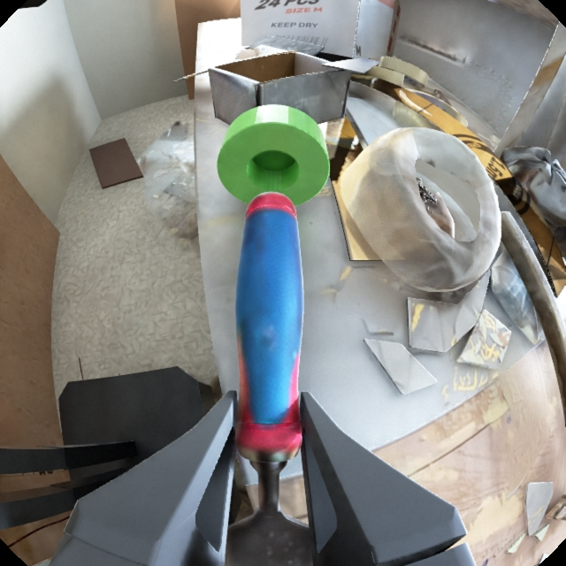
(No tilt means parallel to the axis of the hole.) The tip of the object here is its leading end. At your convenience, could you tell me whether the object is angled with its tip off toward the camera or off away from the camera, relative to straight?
Toward
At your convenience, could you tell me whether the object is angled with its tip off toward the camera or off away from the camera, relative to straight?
Toward
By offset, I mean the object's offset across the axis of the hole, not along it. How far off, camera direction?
2 mm too close to the camera.
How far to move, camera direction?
2 mm away from the camera.
